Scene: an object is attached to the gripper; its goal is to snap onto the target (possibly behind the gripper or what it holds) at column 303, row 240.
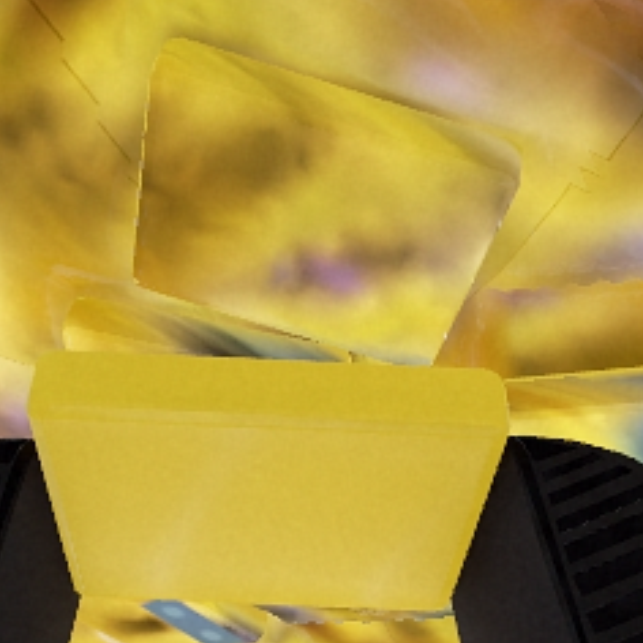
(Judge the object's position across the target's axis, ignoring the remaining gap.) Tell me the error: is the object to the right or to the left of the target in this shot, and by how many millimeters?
To the right, 3 millimeters

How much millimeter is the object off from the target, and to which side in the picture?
3 mm to the right

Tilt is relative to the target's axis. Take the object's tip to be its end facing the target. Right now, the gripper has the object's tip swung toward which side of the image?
Left

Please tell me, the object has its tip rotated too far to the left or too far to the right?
Too far to the left.

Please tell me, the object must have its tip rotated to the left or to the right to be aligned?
To the right.

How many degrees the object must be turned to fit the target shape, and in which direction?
9.1° clockwise

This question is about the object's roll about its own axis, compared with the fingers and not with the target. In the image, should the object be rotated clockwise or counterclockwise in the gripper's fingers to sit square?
counterclockwise

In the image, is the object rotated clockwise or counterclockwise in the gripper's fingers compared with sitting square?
clockwise

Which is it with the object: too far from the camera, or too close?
Too far from the camera, 2 mm.
